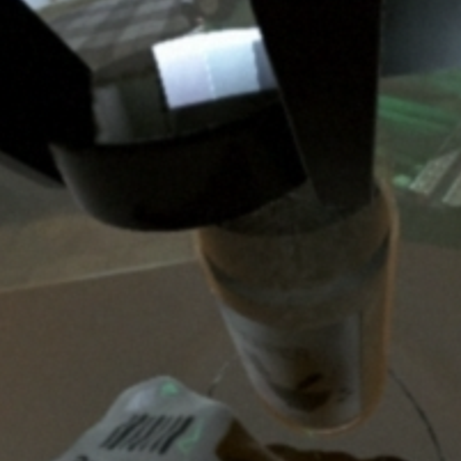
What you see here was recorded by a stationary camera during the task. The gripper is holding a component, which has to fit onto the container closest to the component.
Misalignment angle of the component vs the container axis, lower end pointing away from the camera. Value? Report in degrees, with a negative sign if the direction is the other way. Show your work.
Lower end at (203, 138)
10 mm back along its center line: (189, 85)
If it were straight, that would be at (187, 87)
The difference has a component of 2.4 px farther from the camera
At about 2.76 px/mm, that's 2.4 / 2.76 = 0.9 mm
Its top leans asin(0.9 / 10) = 5° that way, so its lower end points closer to the camera
Answer: -5

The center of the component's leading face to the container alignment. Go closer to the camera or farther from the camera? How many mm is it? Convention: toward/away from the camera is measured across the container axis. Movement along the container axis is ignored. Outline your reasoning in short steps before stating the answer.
Lower end at (203, 138), container at (288, 203)
Gap along the axis ≈ 21.7 mm
Pushed straight on, it lands at (230, 220)
Its miss has a component of 3.6 px closer to the camera
Scale that way ≈ 3.55 px/mm
Offset = 3.6 / 3.55 = 1.0 mm
Answer: farther, 1.0 mm

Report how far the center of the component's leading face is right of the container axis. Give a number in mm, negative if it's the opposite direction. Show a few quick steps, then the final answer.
Lower end at (203, 138), container at (288, 203)
Gap along the axis ≈ 21.7 mm
Pushed straight on, it lands at (230, 220)
Its miss has a component of 60.6 px left
Scale that way ≈ 4.76 px/mm
Offset = 60.6 / 4.76 = 12.7 mm
Answer: -12.7
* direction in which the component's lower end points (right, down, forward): [0.18, 0.85, 0.50]
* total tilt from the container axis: 5°
